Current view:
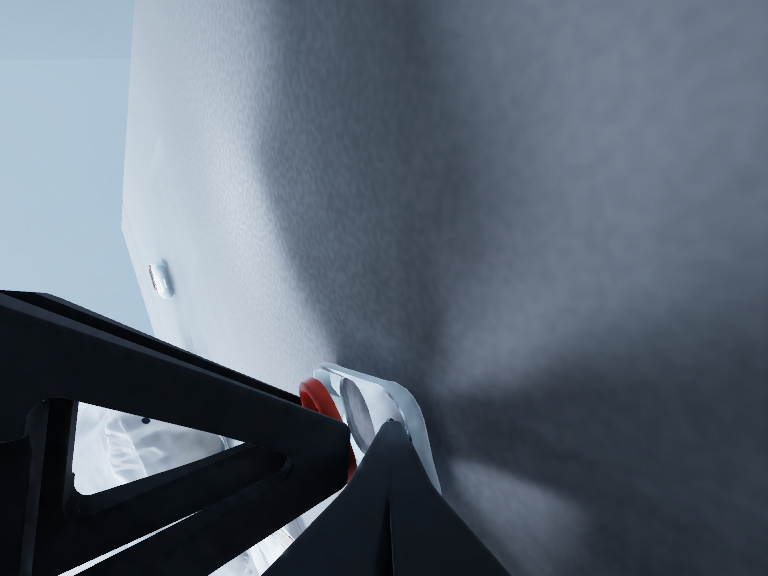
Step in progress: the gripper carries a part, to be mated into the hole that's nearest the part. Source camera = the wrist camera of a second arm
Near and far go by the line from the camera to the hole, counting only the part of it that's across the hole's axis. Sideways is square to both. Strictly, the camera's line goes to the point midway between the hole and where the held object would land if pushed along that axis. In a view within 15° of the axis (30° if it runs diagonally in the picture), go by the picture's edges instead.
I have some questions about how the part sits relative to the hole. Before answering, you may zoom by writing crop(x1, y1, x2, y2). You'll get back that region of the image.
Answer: crop(240, 246, 570, 576)
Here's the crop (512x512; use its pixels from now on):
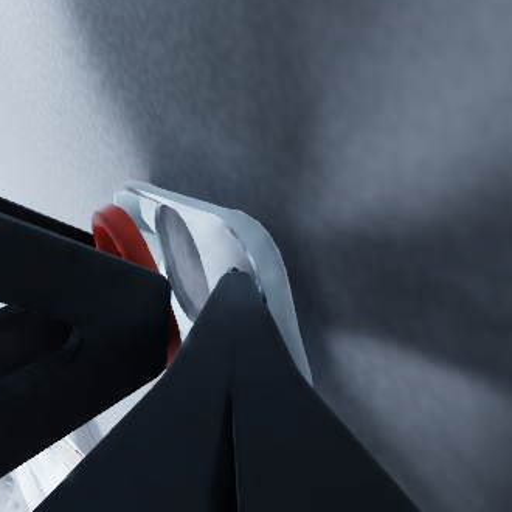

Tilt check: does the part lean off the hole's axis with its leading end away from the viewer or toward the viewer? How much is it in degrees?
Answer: toward, 5°

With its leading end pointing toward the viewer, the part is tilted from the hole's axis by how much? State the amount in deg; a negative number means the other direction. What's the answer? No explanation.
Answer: 5

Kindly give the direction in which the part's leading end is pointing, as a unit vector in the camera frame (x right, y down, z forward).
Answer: [0.84, -0.33, 0.43]

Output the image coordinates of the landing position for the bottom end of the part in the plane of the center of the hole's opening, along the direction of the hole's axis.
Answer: (178, 264)

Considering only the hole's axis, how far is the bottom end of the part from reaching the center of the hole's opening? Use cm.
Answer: 0.64 cm

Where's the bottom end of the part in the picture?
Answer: (145, 280)

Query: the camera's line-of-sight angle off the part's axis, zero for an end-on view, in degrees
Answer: 77°

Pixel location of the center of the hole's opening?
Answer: (191, 295)

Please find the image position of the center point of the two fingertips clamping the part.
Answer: (142, 302)

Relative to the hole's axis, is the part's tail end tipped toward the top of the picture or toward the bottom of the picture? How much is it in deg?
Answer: down, 2°

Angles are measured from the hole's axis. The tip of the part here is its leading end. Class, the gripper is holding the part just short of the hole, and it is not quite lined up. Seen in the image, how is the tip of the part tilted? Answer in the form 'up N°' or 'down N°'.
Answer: up 2°
